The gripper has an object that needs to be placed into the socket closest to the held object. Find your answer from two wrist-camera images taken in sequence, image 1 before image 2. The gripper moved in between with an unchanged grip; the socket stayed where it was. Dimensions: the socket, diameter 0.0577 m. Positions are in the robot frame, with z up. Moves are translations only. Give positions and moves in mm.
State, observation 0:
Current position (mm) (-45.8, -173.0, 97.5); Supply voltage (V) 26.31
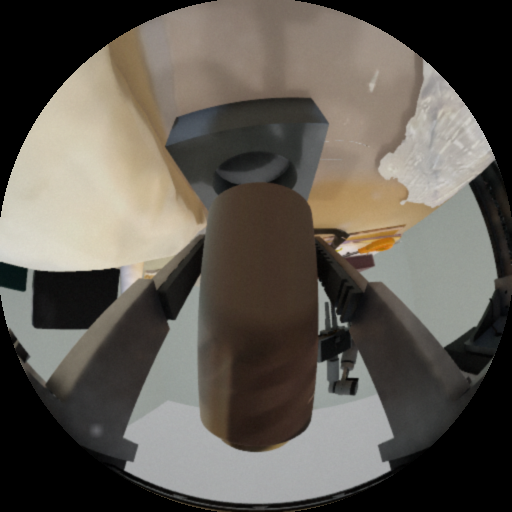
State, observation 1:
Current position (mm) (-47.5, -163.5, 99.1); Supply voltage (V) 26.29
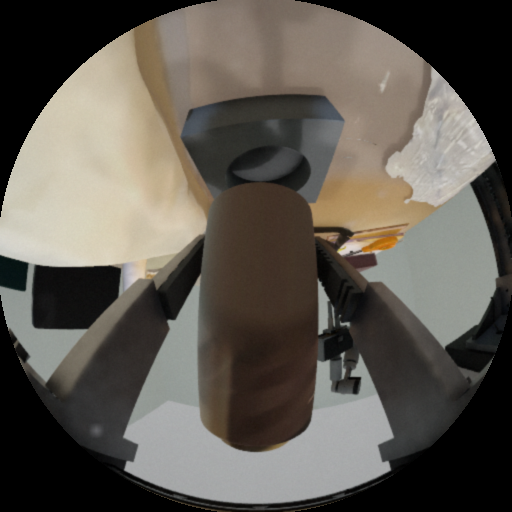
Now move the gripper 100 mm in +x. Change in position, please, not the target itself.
(100.0, 0.0, 0.0)
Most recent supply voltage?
26.29 V
